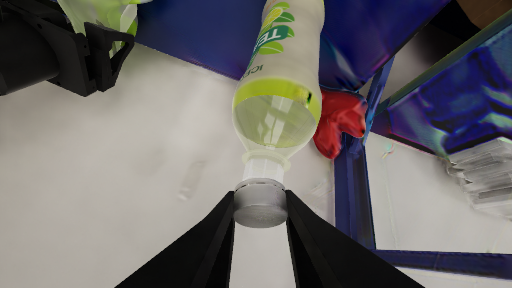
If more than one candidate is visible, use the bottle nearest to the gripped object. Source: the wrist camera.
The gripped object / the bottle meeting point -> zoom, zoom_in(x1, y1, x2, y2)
zoom_in(200, 160, 300, 260)
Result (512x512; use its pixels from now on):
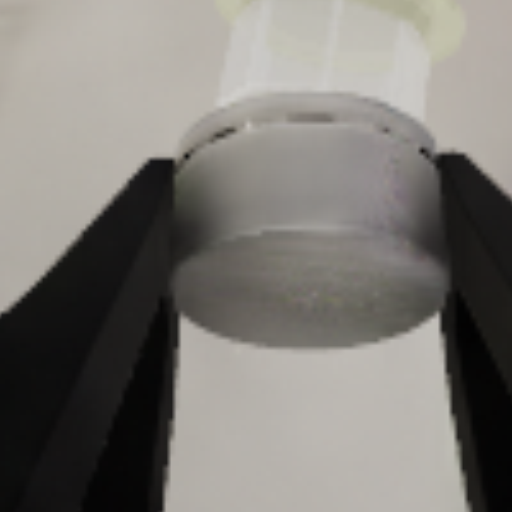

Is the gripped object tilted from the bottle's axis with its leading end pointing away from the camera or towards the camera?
away

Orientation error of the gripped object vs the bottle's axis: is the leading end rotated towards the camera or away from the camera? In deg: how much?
away, 14.4 deg

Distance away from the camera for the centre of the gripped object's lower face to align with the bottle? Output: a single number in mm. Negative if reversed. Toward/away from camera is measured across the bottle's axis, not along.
0.0

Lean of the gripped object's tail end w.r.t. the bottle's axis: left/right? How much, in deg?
right, 9.2 deg
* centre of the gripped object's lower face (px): [307, 166]
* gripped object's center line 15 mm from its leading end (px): [308, 290]
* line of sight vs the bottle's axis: 71.1 deg
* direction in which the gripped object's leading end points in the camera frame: [0.00, -0.71, 0.70]
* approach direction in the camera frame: [0.18, -0.85, 0.50]
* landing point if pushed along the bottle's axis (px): [314, 122]
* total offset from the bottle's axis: 0.4 mm
